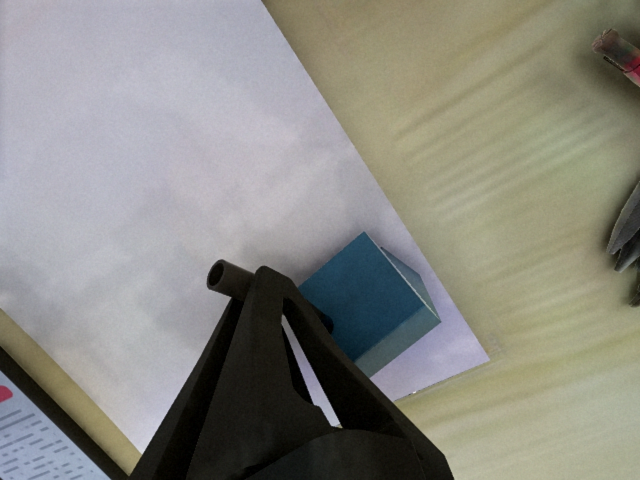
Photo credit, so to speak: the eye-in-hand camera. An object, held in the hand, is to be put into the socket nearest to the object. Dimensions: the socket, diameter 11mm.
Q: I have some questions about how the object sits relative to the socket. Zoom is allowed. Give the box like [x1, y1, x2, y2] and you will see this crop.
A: [260, 250, 360, 350]
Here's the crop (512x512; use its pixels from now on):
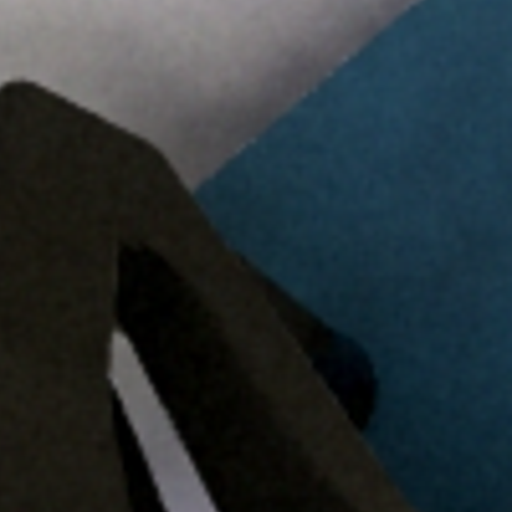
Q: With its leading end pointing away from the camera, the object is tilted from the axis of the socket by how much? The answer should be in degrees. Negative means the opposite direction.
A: -11.2
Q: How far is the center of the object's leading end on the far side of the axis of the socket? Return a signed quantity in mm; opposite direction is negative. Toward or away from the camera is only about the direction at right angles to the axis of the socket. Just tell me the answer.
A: 1.8
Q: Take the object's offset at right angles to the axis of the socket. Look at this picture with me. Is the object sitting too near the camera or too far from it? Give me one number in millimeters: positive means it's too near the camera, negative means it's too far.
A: -1.8 mm
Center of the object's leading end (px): (319, 342)
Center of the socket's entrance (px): (315, 396)
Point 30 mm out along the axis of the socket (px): (96, 284)
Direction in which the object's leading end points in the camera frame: [0.67, 0.40, 0.63]
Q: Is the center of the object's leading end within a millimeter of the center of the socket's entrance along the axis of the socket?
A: Yes
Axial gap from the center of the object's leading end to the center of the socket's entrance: 0.3 mm
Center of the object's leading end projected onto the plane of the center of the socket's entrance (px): (321, 343)
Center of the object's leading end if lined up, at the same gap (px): (313, 395)
